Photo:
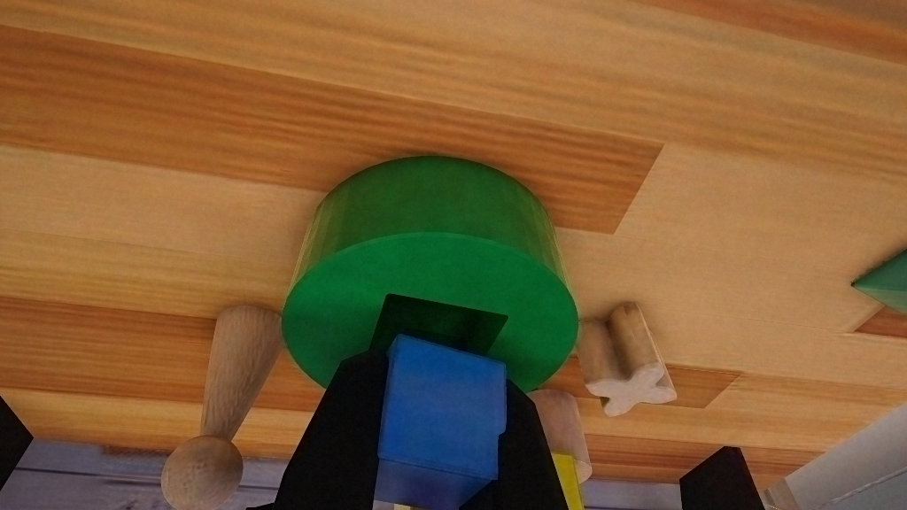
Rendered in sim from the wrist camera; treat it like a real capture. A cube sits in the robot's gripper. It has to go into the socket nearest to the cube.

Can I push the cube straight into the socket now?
Not yet. Swing the cube's tail end 4.7° right and 4.4° toward the camera, pivoting on its leading end. Roll it 5.6° counterclockwise, as seen from its tail end. Shift the cube 4.8 mm toward the camera. Then guide it straight in.
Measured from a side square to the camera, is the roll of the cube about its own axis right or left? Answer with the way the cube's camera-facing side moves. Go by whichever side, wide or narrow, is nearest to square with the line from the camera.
right
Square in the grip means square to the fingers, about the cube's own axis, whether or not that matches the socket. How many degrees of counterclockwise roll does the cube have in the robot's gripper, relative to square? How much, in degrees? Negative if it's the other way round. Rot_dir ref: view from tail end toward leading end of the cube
-6.1
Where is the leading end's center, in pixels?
[431, 374]
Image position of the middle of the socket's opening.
[431, 344]
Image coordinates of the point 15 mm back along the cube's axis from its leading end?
[426, 429]
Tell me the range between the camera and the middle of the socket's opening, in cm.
13.2 cm
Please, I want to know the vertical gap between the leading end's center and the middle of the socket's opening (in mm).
6.0
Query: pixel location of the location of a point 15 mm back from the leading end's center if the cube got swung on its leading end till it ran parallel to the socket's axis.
[431, 427]
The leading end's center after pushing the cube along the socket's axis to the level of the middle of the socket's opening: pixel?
[431, 355]
